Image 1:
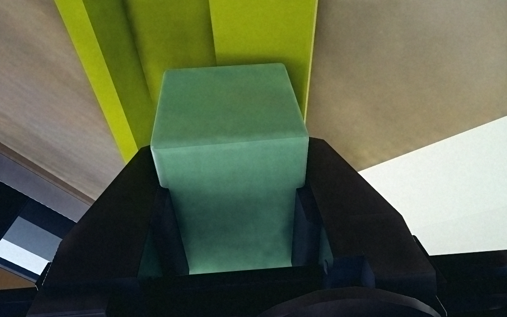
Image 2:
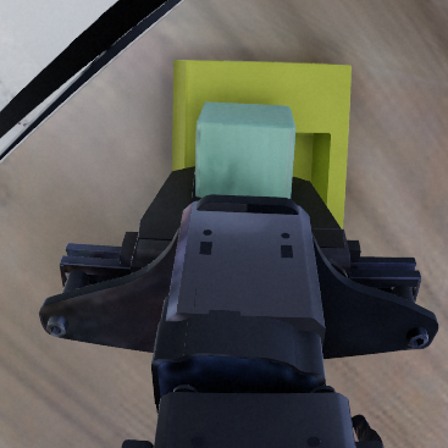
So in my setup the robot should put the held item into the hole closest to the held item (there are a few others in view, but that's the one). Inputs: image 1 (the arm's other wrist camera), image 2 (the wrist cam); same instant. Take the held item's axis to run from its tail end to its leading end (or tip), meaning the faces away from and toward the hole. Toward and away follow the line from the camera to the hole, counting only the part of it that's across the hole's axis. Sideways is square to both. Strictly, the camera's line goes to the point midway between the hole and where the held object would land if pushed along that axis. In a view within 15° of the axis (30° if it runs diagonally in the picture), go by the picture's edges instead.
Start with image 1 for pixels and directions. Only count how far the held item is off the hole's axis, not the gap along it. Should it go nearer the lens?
Yes
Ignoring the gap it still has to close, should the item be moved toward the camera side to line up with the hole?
Yes
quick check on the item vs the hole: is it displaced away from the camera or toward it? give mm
away from the camera, 5 mm
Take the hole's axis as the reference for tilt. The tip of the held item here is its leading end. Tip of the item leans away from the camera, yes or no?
Yes
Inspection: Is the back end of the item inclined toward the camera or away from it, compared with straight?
The back end is inclined 12.5° toward the camera.
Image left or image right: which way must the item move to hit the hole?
Image left
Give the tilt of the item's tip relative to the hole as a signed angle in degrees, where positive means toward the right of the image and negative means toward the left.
-11.1°
